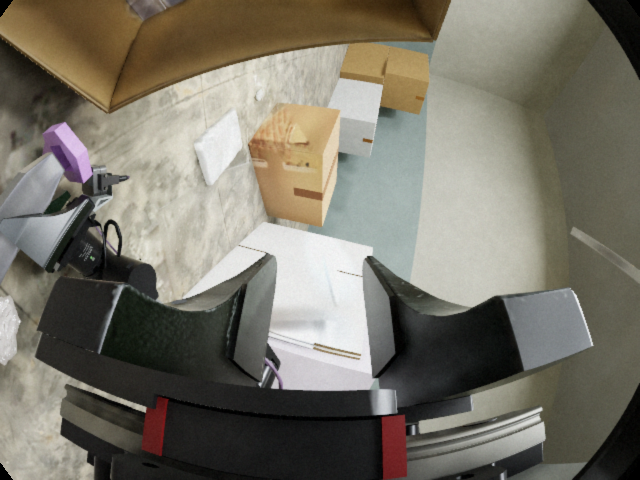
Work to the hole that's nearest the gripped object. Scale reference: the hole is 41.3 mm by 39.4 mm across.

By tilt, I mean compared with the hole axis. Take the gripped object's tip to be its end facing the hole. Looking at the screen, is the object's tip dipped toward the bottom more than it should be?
No
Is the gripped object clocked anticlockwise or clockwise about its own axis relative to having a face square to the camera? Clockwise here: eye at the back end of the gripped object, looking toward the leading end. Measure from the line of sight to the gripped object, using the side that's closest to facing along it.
Clockwise
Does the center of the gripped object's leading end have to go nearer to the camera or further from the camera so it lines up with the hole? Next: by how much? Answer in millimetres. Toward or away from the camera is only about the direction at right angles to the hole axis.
Unclear from this view: probably between 7.0 mm nearer and 11.0 mm further. A closer look or another angle would help.
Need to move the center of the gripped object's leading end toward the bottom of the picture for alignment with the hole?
Yes
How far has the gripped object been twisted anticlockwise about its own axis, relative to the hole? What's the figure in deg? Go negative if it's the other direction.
2
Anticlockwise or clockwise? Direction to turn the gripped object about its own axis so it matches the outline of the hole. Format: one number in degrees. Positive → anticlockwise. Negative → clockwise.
-2
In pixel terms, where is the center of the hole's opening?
[61, 158]
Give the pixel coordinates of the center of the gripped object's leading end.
[55, 161]
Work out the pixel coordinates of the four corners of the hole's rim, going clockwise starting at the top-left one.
[49, 146], [60, 145], [75, 171], [63, 170]
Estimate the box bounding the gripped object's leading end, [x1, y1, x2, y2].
[46, 151, 65, 170]
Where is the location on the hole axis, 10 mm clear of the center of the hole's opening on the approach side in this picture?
[56, 163]
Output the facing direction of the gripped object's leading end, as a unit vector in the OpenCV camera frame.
[0.28, -0.79, 0.54]
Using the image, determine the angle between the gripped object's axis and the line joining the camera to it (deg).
76
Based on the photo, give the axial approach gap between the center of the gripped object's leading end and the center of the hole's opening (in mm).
9.9
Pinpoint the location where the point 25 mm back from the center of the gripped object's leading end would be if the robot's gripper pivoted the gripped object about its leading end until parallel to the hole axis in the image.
[42, 175]
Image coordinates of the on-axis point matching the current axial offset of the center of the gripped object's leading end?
[56, 163]
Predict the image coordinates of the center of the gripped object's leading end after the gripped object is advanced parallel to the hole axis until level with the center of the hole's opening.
[60, 156]
